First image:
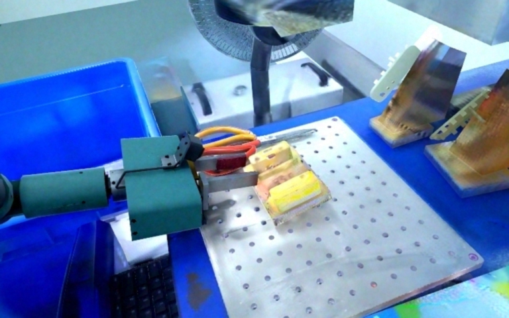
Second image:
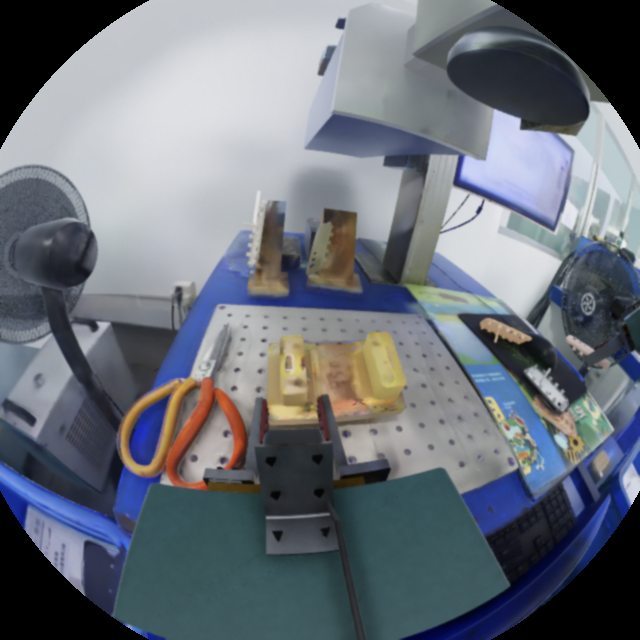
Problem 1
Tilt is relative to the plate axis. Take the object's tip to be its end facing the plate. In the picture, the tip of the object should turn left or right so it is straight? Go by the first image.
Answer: left
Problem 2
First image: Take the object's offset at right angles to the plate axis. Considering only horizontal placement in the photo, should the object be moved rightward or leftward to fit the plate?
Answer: It should be moved rightward.
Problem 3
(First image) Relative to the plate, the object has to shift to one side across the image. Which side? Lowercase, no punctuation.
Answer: right
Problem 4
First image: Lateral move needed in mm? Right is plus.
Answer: 24.0 mm
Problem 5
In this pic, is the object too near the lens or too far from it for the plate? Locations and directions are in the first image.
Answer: Too far
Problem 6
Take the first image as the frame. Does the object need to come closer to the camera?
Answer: Yes.
